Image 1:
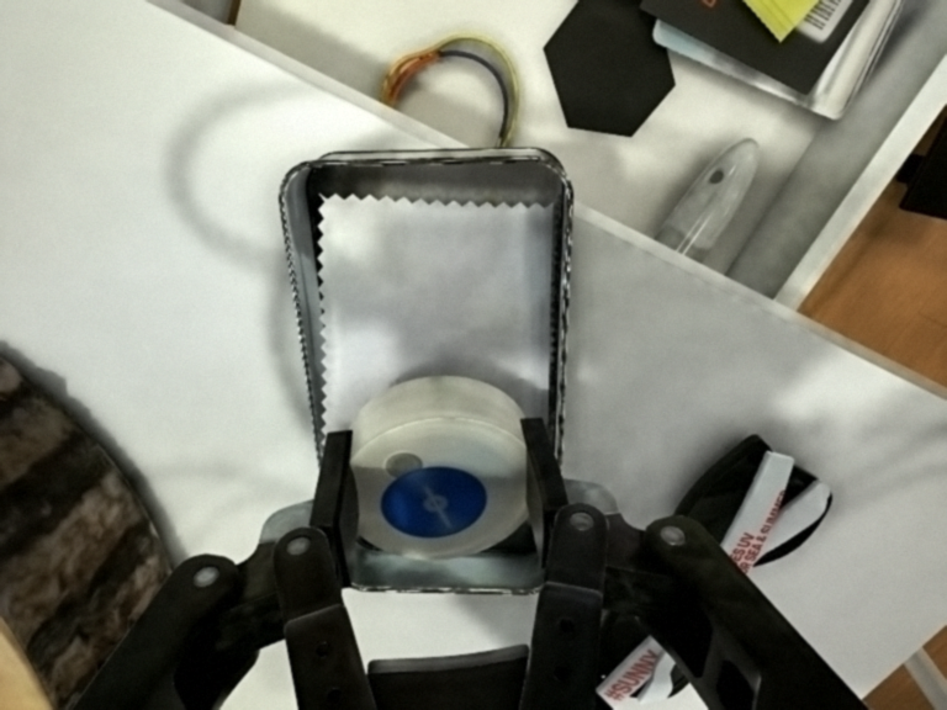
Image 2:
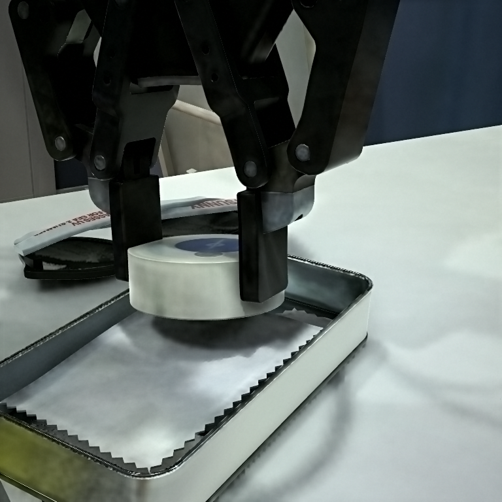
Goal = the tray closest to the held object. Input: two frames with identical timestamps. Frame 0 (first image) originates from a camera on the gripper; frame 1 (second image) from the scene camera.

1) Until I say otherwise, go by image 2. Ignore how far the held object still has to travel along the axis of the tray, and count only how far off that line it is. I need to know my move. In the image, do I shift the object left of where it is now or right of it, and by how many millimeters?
Left of it, 3.9 mm

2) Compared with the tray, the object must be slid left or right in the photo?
Left

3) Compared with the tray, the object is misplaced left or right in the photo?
Right

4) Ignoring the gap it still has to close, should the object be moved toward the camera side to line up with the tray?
Yes

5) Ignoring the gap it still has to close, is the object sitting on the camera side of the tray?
No

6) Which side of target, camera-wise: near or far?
Far.

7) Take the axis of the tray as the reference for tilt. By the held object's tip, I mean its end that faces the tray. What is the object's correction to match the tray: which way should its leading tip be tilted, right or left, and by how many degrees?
Left, 2 degrees

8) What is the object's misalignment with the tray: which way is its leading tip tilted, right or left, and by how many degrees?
Right, 2 degrees

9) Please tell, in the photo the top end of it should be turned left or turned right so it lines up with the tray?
right

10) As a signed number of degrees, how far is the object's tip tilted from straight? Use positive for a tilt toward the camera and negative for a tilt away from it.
+13°
